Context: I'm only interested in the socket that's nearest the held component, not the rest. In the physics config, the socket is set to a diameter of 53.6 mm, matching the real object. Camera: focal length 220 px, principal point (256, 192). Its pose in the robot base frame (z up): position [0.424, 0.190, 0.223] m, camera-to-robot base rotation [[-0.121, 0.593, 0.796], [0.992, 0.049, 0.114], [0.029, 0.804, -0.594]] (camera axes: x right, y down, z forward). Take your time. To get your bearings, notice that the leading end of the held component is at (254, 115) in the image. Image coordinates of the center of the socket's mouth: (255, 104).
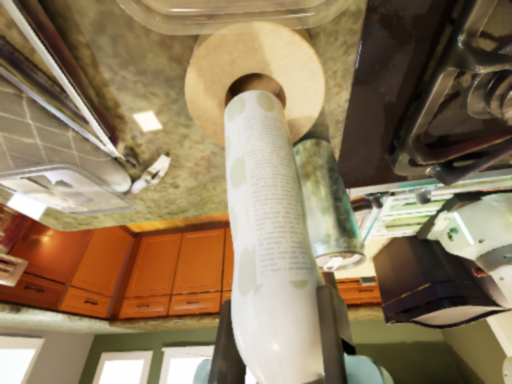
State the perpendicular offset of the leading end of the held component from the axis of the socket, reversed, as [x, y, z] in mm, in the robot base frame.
[-8.0, 0.4, 0.0]
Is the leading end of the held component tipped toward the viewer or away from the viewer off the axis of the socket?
toward
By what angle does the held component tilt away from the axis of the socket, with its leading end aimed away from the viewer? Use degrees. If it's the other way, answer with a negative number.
-5
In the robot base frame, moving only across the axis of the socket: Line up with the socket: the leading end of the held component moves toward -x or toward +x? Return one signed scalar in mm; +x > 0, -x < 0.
-8.0
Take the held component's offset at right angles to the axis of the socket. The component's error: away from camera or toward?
Away from the camera.
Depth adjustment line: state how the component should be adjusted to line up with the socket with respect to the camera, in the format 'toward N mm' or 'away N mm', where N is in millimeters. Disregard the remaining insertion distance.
toward 7.8 mm
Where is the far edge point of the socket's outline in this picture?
(256, 129)
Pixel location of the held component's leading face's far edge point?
(255, 137)
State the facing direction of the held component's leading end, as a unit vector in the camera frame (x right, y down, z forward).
[-0.09, -0.85, 0.52]
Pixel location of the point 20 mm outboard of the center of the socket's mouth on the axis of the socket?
(256, 118)
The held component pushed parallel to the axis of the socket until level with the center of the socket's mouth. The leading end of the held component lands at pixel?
(254, 112)
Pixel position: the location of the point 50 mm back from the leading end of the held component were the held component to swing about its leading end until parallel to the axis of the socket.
(255, 155)
